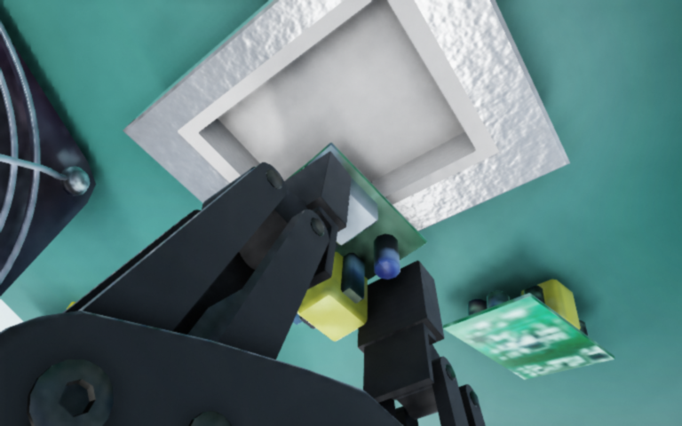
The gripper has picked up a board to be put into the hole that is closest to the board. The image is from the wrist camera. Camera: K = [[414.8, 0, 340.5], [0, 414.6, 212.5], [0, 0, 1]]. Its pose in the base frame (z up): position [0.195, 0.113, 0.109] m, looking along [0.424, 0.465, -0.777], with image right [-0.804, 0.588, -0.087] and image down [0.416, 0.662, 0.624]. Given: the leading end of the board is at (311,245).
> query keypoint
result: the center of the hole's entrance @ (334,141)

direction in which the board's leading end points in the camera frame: [0.06, -0.54, 0.84]
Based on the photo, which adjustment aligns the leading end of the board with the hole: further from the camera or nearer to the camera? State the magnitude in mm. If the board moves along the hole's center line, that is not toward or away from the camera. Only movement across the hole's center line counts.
nearer, 28.4 mm
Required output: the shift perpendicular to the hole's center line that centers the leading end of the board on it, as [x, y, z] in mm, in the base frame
[-21.1, -19.1, 0.0]
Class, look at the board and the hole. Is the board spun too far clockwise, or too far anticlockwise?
anticlockwise
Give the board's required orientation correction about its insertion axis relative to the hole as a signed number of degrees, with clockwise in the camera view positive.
7°
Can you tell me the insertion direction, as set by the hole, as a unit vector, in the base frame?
[0.00, 0.00, -1.00]
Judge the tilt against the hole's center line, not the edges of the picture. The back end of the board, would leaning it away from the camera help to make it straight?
Yes
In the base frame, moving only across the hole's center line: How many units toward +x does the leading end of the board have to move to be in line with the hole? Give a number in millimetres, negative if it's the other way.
-21.1
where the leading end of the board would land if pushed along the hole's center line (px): (315,230)
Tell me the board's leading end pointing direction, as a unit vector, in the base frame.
[0.09, 0.07, -0.99]
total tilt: 6°
